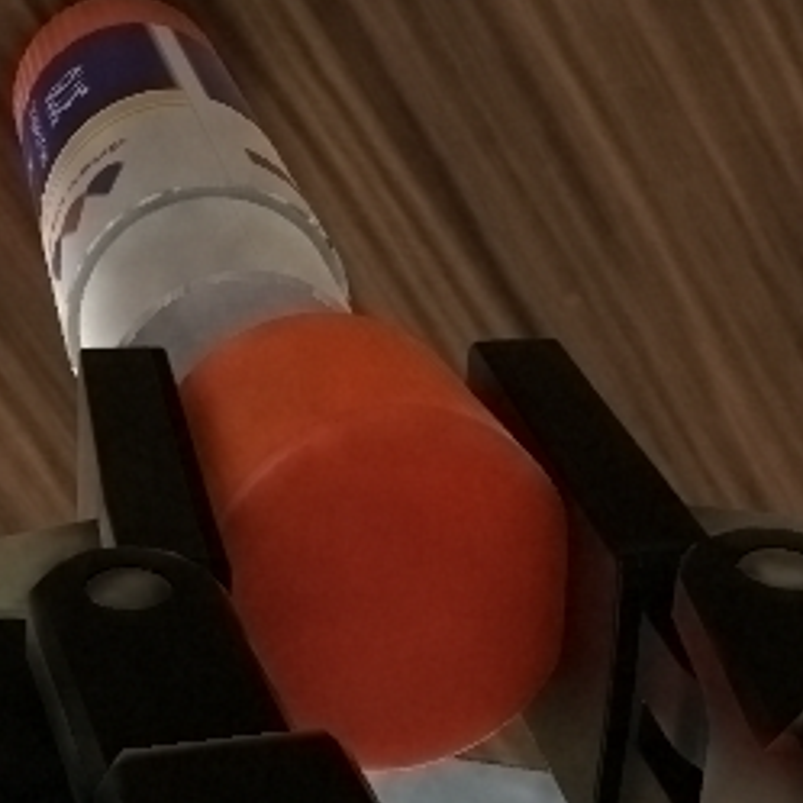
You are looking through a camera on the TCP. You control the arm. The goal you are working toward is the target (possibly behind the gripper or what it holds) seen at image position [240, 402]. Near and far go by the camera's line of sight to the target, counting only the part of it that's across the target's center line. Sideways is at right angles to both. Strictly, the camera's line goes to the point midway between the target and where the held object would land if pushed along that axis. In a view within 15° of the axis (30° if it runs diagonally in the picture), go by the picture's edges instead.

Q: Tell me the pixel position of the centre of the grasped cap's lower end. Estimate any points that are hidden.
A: [314, 476]
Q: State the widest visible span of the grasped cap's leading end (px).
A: 343
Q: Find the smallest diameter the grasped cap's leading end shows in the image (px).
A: 317
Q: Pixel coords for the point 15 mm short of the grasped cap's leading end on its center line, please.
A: [356, 543]
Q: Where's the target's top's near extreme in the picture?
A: [189, 281]
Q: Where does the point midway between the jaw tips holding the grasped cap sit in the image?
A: [312, 455]
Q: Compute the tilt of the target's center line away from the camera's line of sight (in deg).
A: 25.2
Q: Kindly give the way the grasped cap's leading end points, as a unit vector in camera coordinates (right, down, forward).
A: [-0.08, -0.25, 0.96]
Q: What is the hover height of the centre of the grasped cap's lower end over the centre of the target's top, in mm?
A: 14.2
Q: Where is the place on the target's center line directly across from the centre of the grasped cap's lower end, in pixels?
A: [269, 473]
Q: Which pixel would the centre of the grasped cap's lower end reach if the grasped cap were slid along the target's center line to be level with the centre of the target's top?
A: [282, 404]
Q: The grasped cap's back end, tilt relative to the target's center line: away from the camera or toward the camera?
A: Toward
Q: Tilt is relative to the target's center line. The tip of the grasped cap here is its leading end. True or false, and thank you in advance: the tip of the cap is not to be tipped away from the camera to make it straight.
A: True
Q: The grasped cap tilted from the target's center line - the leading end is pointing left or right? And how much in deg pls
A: 3.1° left
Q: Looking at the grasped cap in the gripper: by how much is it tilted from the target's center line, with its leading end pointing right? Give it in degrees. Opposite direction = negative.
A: -3.1
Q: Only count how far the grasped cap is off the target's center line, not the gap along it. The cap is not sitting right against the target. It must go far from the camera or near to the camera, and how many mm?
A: Near to the camera, by 1.7 mm.
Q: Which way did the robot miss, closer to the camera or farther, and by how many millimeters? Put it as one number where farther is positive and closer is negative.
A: +1.7 mm
